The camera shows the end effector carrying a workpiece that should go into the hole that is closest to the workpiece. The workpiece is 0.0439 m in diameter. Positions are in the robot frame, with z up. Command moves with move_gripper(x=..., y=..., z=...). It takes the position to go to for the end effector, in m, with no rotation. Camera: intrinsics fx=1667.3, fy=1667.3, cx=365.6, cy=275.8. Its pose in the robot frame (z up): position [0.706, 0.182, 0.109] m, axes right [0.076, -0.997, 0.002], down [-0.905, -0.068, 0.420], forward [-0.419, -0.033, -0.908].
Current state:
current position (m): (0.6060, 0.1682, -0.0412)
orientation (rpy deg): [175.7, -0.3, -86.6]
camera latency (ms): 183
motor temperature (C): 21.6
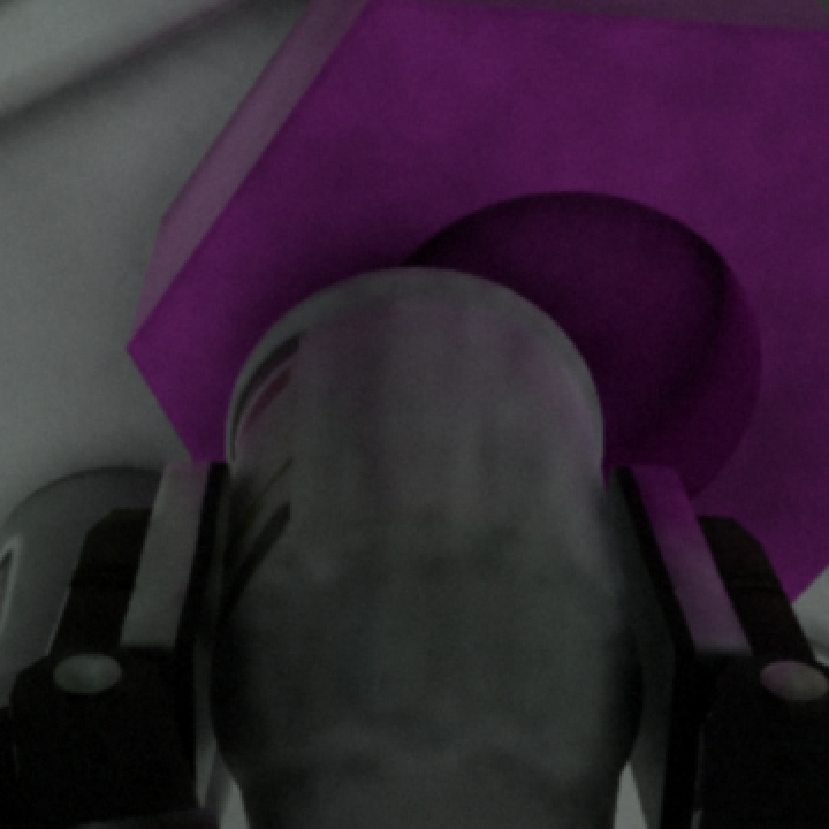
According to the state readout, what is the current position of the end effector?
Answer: (0.6060, 0.1682, -0.0412)
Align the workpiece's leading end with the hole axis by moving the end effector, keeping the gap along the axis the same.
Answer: move_gripper(x=0.6115, y=0.1512, z=-0.0412)
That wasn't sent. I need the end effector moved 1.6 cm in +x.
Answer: move_gripper(x=0.6220, y=0.1682, z=-0.0412)
